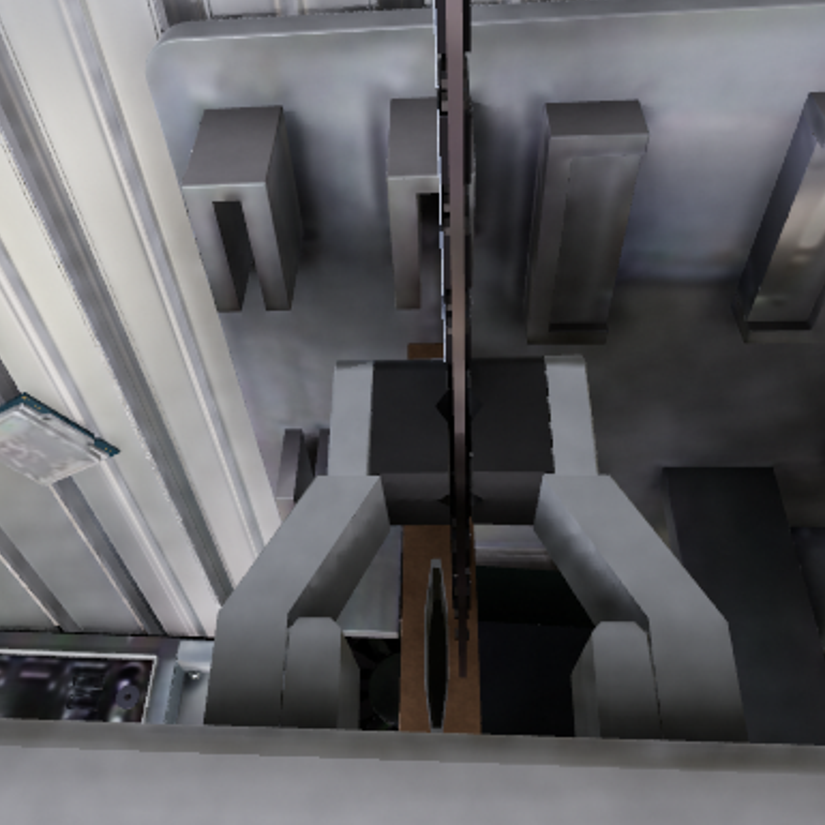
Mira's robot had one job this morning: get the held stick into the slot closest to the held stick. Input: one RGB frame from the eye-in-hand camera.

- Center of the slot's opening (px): [436, 643]
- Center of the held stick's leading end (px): [461, 600]
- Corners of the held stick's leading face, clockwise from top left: [456, 532], [462, 532], [466, 678], [459, 677]
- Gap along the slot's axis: 4.7 mm
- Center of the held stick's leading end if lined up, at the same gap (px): [435, 633]
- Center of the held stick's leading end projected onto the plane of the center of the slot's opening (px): [461, 610]

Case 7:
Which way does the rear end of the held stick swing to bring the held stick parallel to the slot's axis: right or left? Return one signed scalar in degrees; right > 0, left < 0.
+1

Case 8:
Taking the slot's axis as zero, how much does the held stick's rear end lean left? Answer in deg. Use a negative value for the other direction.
+1

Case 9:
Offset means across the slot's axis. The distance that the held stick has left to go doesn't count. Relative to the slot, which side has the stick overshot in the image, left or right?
Right

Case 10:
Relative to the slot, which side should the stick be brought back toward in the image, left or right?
Left

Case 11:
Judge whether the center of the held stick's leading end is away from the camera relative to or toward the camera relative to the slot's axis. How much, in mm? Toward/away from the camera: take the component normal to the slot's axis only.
Away, 6.5 mm

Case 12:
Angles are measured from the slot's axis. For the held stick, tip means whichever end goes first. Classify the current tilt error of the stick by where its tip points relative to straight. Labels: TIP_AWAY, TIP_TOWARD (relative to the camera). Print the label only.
TIP_TOWARD

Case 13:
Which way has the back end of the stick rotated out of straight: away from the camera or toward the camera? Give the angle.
Away from the camera, 4°
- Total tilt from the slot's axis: 4°
